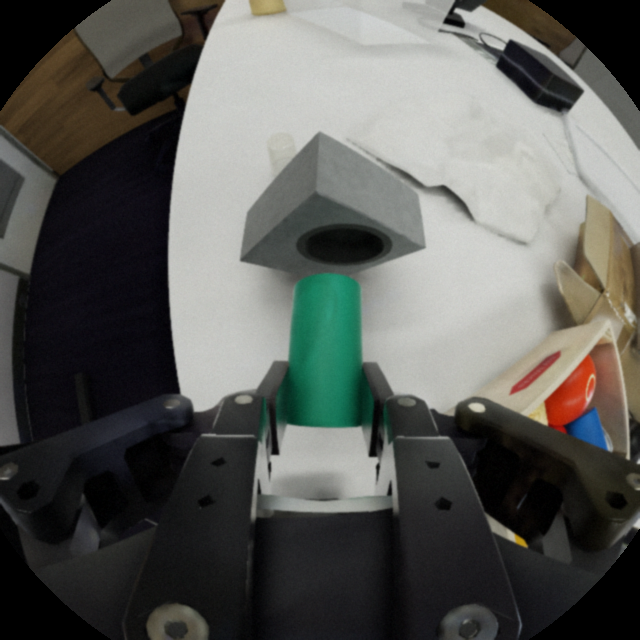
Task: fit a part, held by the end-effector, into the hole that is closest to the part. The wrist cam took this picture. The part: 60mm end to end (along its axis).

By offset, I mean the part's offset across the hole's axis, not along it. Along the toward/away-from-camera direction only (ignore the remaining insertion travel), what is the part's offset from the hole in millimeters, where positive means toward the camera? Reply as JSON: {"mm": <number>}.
{"mm": -5.5}
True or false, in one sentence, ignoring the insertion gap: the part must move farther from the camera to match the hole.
False, it must not move farther from the camera.
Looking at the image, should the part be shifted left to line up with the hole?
No
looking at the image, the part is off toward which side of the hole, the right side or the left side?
the left side
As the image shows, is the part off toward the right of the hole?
No
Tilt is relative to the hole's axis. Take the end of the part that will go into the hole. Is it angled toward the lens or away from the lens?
Away from the lens
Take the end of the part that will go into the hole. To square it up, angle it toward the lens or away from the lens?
Toward the lens
